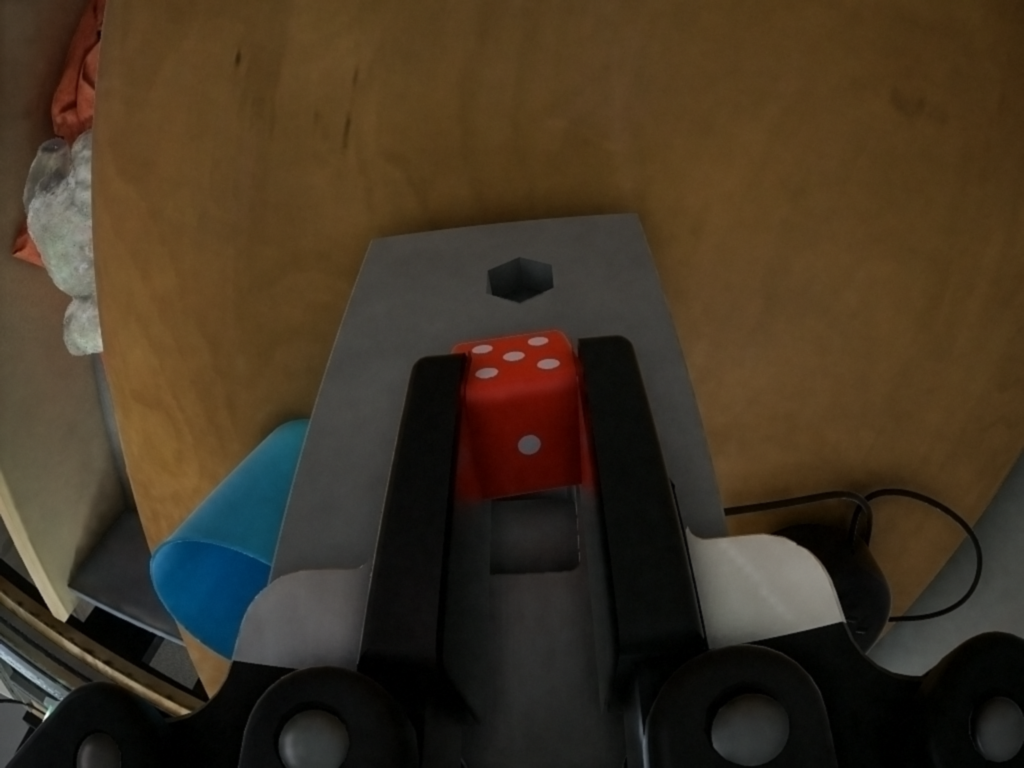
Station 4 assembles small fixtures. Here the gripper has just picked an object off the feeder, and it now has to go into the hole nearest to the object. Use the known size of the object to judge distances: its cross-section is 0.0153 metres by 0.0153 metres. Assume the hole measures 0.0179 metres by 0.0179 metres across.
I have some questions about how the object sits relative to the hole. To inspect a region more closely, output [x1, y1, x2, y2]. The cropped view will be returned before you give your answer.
[370, 300, 680, 610]
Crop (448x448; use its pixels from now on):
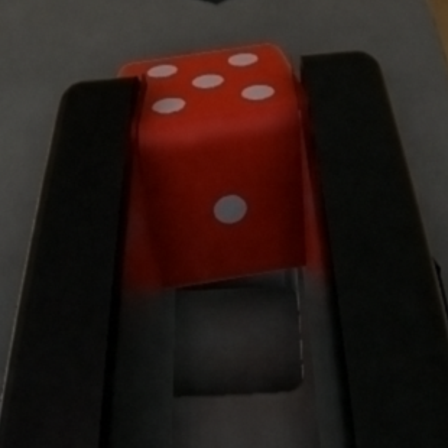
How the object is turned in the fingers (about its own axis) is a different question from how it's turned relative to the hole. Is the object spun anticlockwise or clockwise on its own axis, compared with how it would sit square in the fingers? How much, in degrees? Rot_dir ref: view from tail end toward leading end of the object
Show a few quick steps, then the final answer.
Across its leading end, its midline runs from (142, 246) to (306, 220)
Square in the fingers, that would run from (142, 239) to (308, 227)
So it's rolled about 8° anticlockwise
Answer: 8° anticlockwise
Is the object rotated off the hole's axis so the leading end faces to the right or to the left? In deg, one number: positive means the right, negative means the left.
-4
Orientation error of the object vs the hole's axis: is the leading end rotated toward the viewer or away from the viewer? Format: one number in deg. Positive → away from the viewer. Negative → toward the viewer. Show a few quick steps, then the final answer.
Leading end at (225, 234)
10 mm back along its center line: (214, 137)
If it were straight, that would be at (213, 166)
The difference has a component of 33.3 px away from the viewer
At about 9.29 px/mm, that's 33.3 / 9.29 = 3.6 mm
Its tail end leans asin(3.6 / 10) = 21° that way, so its leading end points toward the viewer
Answer: -21
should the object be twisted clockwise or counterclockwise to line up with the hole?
clockwise
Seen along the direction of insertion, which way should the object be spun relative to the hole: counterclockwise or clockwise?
It should be spun clockwise.
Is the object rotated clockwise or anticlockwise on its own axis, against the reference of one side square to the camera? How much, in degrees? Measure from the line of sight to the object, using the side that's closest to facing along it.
5° anticlockwise
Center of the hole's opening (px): (217, 319)
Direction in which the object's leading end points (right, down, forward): [0.10, 0.89, 0.45]
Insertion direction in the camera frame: [0.12, 0.66, 0.74]
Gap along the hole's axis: 16.5 mm
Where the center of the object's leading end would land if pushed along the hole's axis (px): (239, 316)
